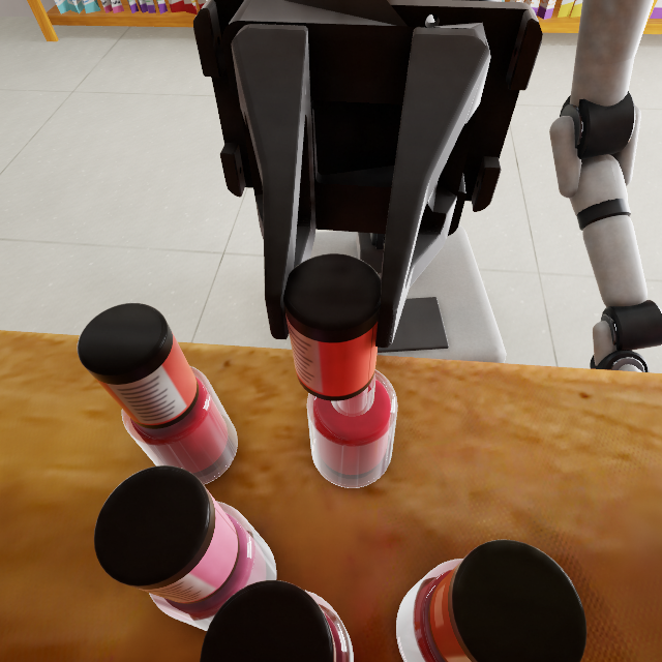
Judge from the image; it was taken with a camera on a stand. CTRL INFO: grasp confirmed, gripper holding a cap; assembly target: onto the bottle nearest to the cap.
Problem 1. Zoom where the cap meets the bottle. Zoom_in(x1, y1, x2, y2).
zoom_in(250, 230, 460, 440)
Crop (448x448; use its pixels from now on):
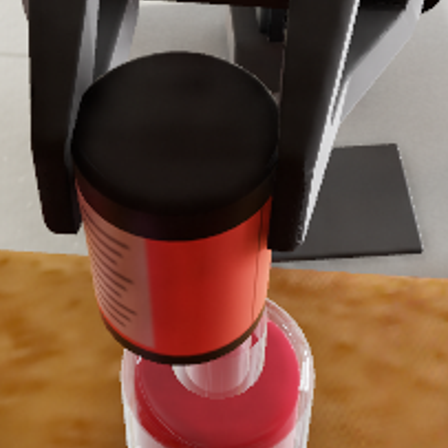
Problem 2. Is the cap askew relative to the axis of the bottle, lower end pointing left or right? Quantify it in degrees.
0°
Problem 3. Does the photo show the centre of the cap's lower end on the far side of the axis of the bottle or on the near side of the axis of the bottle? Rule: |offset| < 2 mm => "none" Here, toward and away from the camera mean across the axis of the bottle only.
none
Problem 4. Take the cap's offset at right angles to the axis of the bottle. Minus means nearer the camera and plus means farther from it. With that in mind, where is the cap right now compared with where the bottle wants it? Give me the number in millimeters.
+0.7 mm
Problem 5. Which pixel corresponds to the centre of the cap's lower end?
[181, 290]
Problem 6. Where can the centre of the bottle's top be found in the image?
[217, 315]
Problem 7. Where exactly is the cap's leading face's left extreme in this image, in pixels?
[96, 291]
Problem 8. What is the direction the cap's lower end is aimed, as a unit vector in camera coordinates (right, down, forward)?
[0.02, 0.60, 0.80]
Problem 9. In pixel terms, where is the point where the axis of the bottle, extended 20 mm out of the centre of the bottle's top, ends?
[218, 226]
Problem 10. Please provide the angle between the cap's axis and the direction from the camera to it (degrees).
32
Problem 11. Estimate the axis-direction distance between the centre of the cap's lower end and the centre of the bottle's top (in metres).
0.0051
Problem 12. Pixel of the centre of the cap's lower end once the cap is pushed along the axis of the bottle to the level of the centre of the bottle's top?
[182, 310]
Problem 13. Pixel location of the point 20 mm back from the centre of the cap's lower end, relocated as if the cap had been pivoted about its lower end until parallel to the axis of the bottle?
[177, 195]
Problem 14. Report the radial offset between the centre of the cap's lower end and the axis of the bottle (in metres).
0.0047
